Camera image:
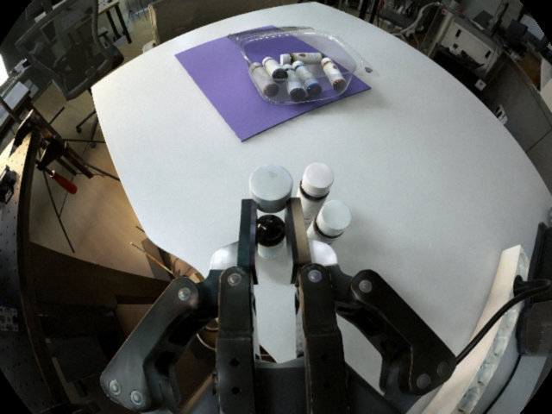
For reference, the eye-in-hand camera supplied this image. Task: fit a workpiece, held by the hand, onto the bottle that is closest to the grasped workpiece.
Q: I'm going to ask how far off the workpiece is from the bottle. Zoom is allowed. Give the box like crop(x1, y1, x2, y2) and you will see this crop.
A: crop(230, 160, 330, 260)
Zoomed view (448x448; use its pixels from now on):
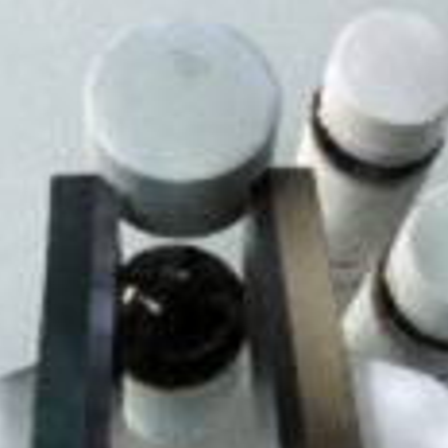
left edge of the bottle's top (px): (119,296)
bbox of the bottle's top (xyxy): [120, 244, 230, 351]
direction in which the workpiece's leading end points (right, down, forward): [-0.03, 0.44, 0.90]
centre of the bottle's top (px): (175,297)
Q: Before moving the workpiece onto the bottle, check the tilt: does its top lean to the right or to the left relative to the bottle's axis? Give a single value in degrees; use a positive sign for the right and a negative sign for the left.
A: 0
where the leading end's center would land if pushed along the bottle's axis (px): (179,250)
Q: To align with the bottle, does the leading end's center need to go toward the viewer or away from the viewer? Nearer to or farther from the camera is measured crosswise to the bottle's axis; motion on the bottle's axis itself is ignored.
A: toward
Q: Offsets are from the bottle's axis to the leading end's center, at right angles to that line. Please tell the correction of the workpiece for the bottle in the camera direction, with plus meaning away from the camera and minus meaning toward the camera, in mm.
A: -7.1 mm
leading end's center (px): (180,156)
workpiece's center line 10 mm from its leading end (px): (181,111)
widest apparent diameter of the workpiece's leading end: 182 px
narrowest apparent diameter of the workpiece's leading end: 160 px
